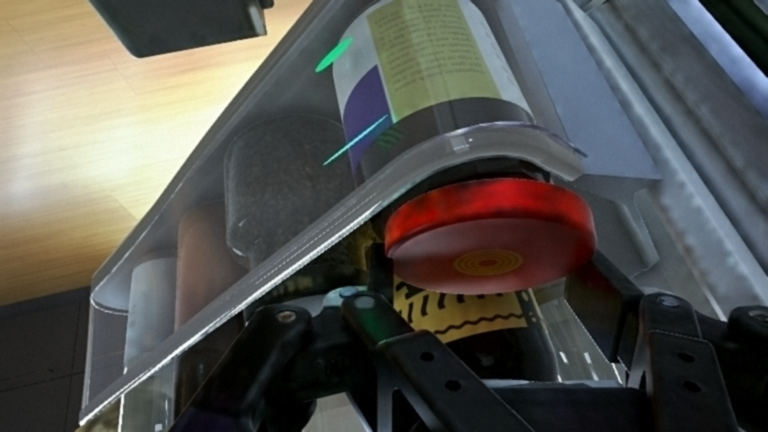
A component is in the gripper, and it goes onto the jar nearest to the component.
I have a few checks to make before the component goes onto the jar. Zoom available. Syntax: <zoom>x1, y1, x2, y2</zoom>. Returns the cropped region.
<zoom>330, 100, 650, 420</zoom>
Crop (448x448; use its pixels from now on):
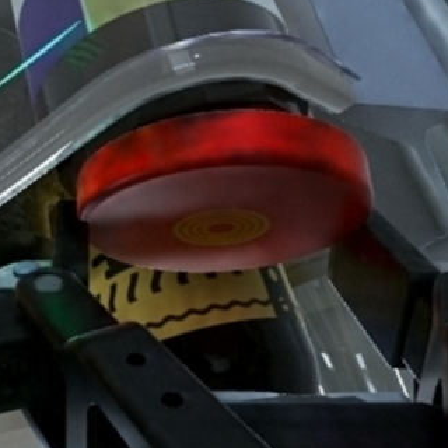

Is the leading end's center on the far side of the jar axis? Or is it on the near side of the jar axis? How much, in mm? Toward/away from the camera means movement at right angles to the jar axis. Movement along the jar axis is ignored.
Near side, 6.2 mm

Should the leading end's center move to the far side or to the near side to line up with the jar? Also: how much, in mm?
Far side, 6.2 mm

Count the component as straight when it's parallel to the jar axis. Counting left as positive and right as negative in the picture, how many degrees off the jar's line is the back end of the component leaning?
12°

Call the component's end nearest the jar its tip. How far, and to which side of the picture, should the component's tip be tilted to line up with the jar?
12° to the left
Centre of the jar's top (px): (190, 173)
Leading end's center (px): (216, 183)
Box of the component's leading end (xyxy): [76, 108, 365, 235]
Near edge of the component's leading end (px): (194, 112)
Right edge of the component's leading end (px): (366, 164)
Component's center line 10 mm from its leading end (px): (220, 224)
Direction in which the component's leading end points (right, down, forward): [0.01, -0.88, 0.47]
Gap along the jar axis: 7.6 mm
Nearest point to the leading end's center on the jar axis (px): (200, 200)
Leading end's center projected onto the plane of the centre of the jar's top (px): (206, 155)
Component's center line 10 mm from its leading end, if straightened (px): (230, 222)
